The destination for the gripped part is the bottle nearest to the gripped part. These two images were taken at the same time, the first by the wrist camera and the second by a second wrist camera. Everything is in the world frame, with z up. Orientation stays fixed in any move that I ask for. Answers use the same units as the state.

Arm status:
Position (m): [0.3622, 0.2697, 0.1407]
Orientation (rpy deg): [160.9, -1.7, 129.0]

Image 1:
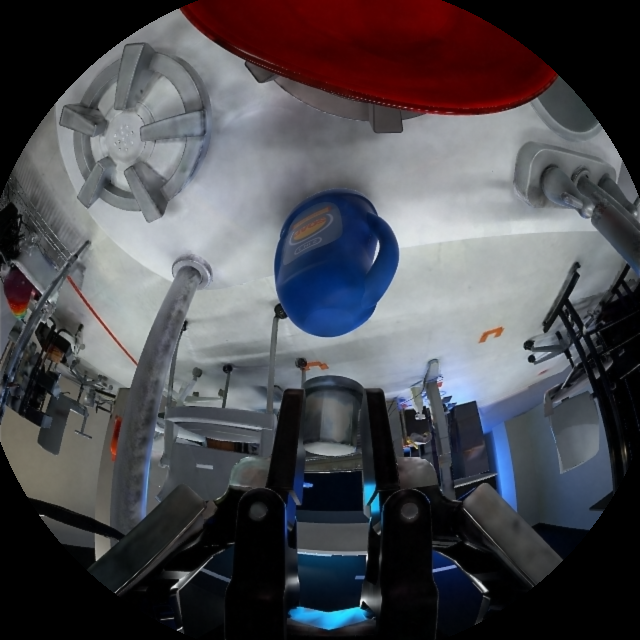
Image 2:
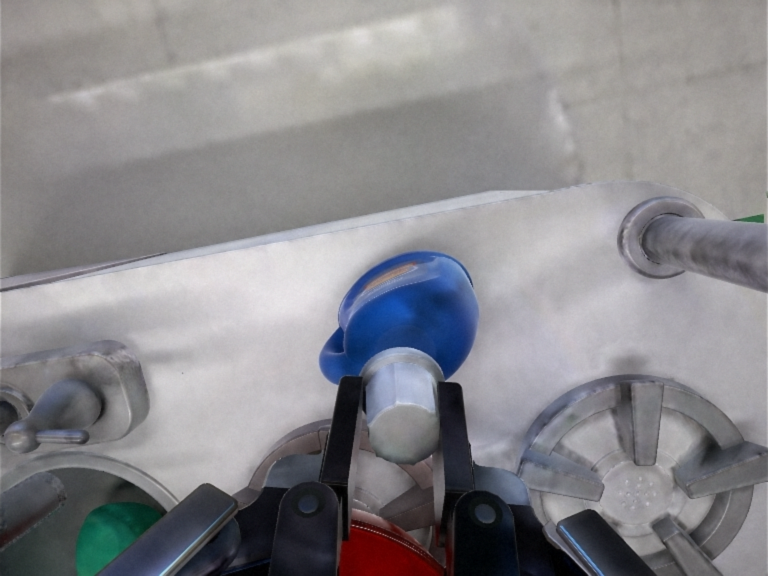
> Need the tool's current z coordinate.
0.1407

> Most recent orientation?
[160.9, -1.7, 129.0]

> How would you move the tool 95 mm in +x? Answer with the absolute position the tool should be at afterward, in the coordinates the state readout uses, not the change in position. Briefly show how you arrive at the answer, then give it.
Now at [0.3622, 0.2697, 0.1407]
Move by [0.0950, 0.0000, 0.0000]
x: 0.3622 + 0.0950 = 0.4572
y: 0.2697 + 0.0000 = 0.2697
z: 0.1407 + 0.0000 = 0.1407
=> [0.4572, 0.2697, 0.1407]
